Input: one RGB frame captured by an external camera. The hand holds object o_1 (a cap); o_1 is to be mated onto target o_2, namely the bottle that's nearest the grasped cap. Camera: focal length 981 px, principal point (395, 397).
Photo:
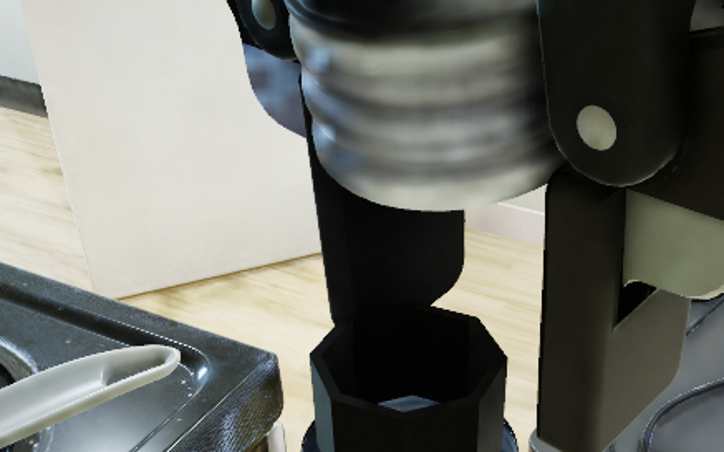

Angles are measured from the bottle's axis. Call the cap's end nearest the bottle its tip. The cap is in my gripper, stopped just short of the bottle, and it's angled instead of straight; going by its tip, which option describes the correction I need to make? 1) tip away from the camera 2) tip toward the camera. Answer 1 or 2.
2

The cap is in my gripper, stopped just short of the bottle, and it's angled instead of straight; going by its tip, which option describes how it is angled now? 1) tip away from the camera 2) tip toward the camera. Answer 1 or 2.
1

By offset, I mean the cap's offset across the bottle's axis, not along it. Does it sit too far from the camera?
Yes.

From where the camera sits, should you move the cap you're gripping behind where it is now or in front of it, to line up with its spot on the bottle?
In front

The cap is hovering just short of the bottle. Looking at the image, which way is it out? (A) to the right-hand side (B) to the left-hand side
A

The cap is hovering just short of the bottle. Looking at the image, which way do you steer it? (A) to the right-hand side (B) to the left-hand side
B

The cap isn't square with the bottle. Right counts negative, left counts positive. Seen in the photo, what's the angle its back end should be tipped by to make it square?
-6°

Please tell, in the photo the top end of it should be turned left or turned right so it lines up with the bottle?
right

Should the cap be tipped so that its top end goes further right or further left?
right
